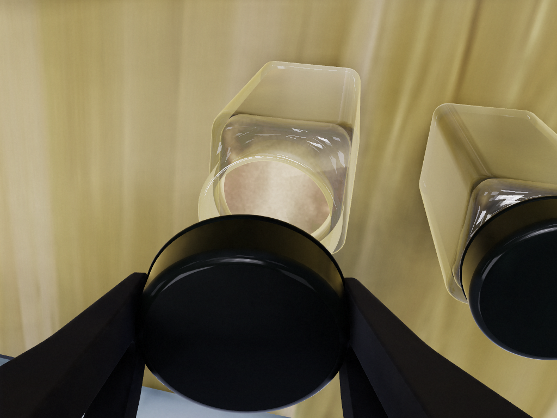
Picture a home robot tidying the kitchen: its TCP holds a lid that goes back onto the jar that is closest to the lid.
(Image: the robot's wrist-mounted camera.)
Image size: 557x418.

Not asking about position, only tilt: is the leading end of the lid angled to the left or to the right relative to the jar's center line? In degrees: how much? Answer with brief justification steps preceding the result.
Leading end at (246, 299)
10 mm back along its center line: (242, 331)
If it were straight, that would be at (236, 329)
The difference has a component of 6.6 px to the right
At about 4.99 px/mm, that's 6.6 / 4.99 = 1.3 mm
Its rear end leans asin(1.3 / 10) = 7° that way, so its leading end points to the left
Final answer: Left, 7°
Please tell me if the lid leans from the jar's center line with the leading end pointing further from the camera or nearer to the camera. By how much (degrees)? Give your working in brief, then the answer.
If it were straight, the lid would be seen about 38° from end-on
It's seen about 40° from end-on
Its rear end leans 40 - 38 = 2° further from the camera, so its leading end points nearer to the camera
Final answer: Nearer, 2°
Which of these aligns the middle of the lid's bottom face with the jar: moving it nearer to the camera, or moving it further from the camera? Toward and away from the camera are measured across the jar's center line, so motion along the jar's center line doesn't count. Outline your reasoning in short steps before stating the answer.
Leading end at (246, 299), jar at (268, 220)
Gap along the axis ≈ 24.8 mm
Pushed straight on, it lands at (265, 243)
Its miss has a component of 22.6 px further from the camera
Scale that way ≈ 3.36 px/mm
Offset = 22.6 / 3.36 = 6.7 mm
Final answer: Nearer
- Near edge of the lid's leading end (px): (274, 217)
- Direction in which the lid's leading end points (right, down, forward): [0.02, -0.49, 0.87]
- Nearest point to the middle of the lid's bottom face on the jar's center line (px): (250, 274)
